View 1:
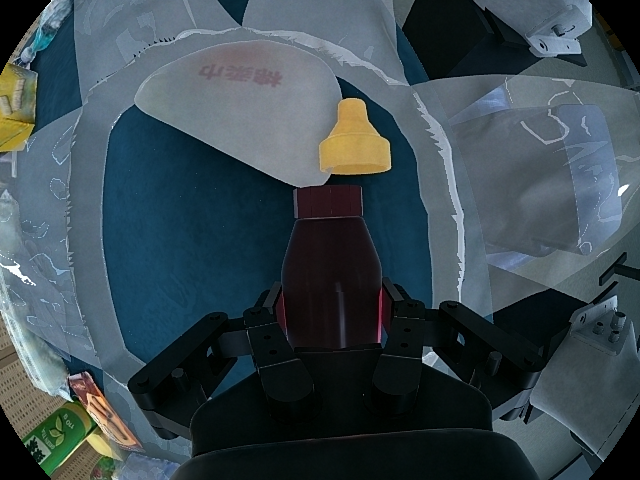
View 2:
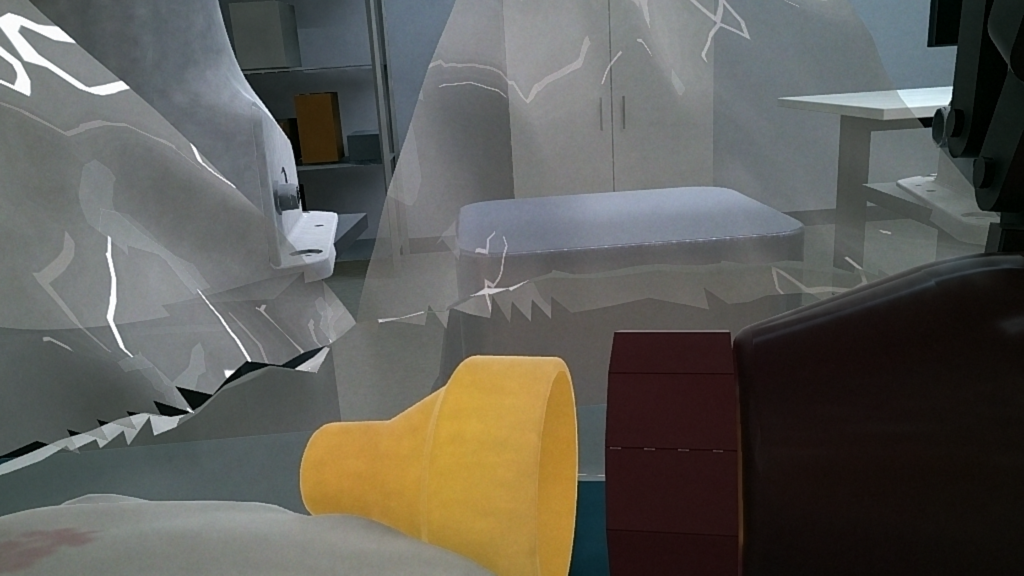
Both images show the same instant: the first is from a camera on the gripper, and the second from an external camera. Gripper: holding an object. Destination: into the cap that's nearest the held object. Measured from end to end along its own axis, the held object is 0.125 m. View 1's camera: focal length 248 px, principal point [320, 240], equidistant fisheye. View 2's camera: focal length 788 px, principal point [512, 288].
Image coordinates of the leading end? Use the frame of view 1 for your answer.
[327, 188]

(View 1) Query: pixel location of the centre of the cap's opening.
[355, 169]

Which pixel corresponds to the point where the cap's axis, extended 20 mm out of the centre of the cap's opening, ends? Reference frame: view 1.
[357, 202]

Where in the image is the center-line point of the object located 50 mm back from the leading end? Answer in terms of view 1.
[331, 278]

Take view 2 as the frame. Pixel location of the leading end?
[618, 459]

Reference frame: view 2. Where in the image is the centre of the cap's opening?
[559, 484]

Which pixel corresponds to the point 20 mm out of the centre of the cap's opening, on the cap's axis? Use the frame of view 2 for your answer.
[679, 491]

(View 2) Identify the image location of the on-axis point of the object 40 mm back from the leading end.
[930, 470]

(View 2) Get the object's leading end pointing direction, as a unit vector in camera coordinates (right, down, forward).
[-0.97, 0.01, 0.23]

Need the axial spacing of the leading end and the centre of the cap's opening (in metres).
0.0121 m

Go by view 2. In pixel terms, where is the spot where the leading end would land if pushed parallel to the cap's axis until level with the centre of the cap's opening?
[534, 455]

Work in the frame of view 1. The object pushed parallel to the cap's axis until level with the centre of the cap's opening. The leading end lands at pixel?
[326, 166]

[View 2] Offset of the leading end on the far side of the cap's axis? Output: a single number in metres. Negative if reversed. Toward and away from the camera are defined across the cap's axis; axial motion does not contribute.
-0.0226

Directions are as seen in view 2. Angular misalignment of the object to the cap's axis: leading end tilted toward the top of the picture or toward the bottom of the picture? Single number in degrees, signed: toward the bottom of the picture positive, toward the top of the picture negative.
1

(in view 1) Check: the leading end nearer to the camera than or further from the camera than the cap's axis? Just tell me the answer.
nearer

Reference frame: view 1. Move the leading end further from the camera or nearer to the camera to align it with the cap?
further
